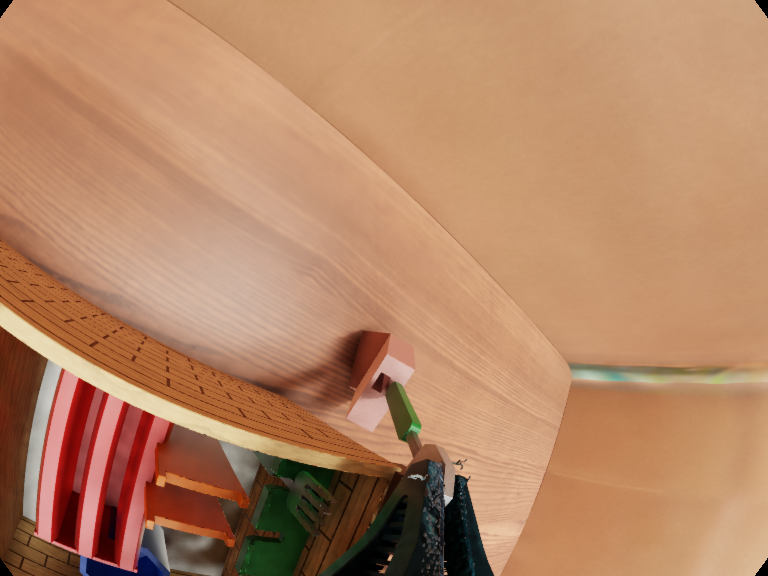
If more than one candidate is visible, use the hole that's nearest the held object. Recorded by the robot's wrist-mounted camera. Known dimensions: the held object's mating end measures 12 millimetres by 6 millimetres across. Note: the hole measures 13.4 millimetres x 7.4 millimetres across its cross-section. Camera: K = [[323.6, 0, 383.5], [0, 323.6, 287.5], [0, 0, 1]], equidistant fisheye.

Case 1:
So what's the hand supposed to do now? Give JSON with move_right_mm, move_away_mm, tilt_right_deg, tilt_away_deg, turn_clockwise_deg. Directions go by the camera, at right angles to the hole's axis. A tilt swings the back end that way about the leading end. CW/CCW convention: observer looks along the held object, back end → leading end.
{"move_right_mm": -8.4, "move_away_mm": -2.1, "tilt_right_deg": -10, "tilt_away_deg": 4, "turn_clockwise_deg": -3}
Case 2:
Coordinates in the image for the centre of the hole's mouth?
(380, 382)
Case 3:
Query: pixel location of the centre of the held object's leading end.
(393, 388)
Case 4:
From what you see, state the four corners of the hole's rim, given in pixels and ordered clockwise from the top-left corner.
(381, 372), (391, 377), (380, 393), (371, 387)
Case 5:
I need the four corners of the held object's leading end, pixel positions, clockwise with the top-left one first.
(393, 380), (401, 384), (392, 397), (385, 392)
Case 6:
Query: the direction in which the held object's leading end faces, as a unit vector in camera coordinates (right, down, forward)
[-0.11, -0.06, 0.99]
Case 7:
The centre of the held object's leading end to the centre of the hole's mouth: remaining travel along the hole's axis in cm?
0.25 cm
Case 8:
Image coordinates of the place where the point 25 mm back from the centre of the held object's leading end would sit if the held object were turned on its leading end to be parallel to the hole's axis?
(391, 406)
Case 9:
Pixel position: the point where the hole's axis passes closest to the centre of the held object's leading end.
(380, 384)
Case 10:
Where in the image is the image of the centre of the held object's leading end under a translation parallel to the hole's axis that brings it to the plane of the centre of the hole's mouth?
(393, 387)
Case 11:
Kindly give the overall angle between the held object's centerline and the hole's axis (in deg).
10.6
